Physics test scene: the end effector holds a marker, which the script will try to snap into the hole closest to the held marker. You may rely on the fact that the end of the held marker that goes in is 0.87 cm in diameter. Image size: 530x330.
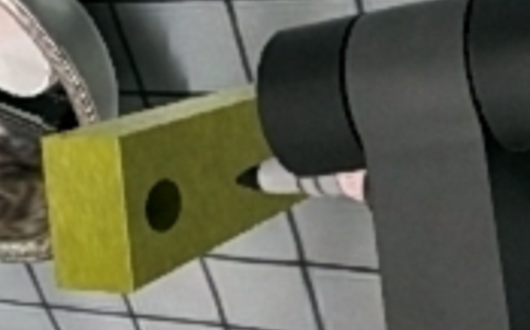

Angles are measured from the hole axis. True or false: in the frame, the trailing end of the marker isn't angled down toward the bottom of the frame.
True

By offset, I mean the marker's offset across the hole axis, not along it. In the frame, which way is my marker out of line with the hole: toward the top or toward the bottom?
top

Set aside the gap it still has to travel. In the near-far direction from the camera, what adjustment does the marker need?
Move it farther from the camera.
